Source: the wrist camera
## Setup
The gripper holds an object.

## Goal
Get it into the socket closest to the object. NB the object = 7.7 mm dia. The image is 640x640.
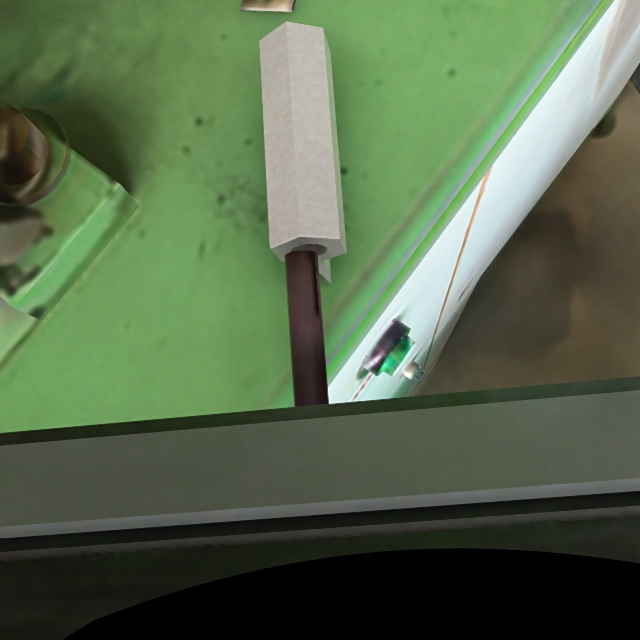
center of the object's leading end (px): [300, 255]
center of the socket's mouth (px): [309, 250]
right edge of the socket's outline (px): [327, 249]
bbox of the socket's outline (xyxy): [291, 243, 327, 257]
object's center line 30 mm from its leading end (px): [310, 387]
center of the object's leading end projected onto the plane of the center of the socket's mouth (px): [300, 245]
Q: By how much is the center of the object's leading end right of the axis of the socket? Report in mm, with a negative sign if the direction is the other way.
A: -2.0
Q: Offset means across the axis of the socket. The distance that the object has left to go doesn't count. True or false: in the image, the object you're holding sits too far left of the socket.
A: True
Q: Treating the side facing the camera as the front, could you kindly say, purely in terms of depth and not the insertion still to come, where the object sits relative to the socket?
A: In front of it
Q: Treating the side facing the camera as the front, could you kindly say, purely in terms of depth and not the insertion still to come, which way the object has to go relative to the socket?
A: Toward the back
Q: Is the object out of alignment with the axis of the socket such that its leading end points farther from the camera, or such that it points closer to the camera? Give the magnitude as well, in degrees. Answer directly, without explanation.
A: closer, 4°
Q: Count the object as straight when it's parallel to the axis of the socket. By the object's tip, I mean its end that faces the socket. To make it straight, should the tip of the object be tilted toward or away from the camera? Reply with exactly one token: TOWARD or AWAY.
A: AWAY
